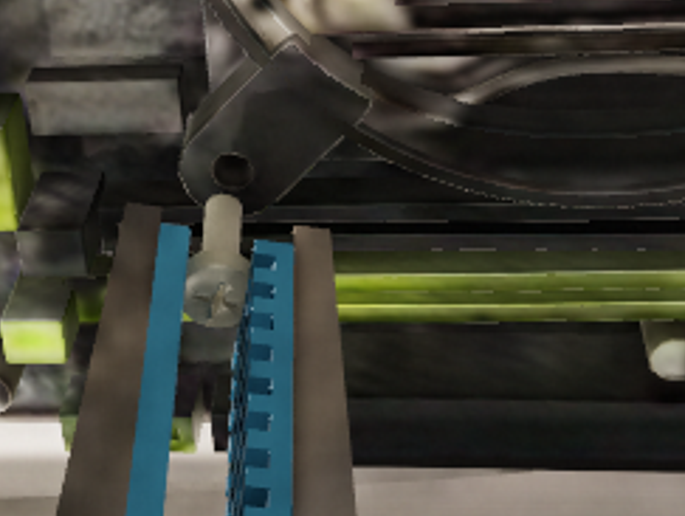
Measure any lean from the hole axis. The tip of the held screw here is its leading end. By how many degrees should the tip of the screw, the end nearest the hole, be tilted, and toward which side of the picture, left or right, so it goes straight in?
5° to the right
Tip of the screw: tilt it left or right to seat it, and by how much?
Right by 5°
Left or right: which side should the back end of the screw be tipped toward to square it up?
Left
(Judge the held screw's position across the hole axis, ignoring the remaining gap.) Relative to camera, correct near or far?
Near
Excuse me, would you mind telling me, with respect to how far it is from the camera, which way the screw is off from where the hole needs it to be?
Too far from the camera
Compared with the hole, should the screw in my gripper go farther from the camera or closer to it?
It should go closer to the camera.
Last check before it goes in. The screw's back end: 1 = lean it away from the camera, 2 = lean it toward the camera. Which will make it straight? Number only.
2
